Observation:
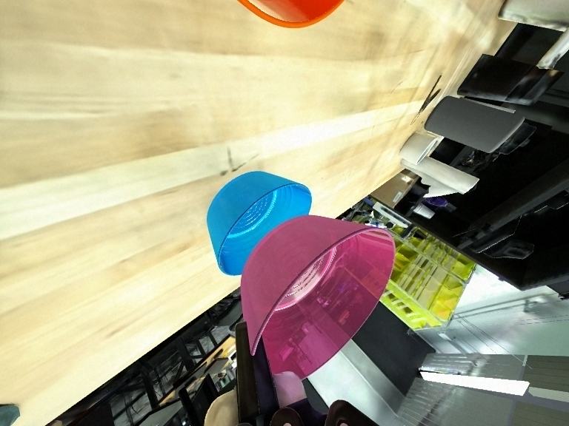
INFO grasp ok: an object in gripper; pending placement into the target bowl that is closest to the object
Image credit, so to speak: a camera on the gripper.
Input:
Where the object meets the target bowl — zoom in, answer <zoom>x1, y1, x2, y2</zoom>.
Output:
<zoom>110, 80, 360, 330</zoom>
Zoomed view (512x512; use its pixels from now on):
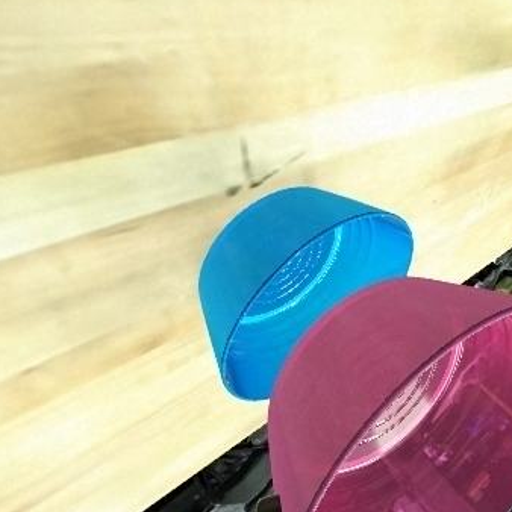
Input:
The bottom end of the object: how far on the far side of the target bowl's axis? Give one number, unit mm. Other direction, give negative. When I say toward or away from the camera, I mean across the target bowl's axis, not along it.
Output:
-15.5
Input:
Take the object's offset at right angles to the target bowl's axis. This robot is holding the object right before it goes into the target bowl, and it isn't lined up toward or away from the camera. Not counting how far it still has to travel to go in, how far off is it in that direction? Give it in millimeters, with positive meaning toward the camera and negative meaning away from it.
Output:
+15.5 mm
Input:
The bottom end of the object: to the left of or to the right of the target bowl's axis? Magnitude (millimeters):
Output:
5.4 mm left
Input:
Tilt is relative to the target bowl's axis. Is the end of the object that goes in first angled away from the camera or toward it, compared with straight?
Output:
away
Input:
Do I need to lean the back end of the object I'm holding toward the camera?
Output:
No.
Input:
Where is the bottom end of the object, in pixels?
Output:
(376, 379)
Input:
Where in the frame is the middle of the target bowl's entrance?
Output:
(330, 314)
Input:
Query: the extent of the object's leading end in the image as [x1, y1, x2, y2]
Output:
[266, 275, 459, 473]
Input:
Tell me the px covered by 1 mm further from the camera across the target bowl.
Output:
0.9
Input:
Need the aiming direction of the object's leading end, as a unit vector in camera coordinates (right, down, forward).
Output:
[-0.53, -0.38, 0.76]
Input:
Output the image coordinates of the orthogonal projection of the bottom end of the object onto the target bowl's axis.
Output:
(391, 377)
